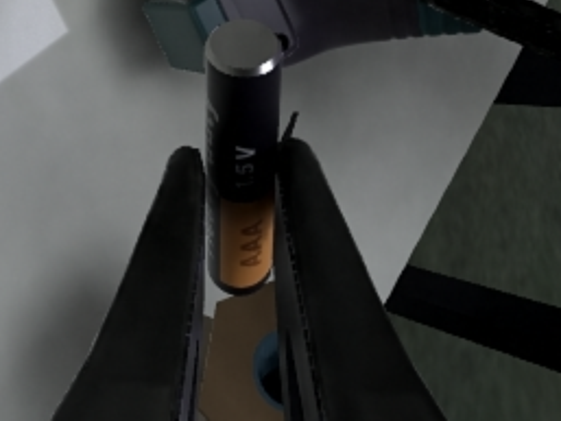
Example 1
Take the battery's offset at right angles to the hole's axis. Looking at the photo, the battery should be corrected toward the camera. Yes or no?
No

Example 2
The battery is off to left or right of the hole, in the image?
Left

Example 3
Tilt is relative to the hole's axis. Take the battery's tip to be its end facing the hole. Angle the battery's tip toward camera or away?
away

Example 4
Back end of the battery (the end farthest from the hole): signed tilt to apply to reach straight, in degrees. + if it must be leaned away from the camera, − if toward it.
-2°
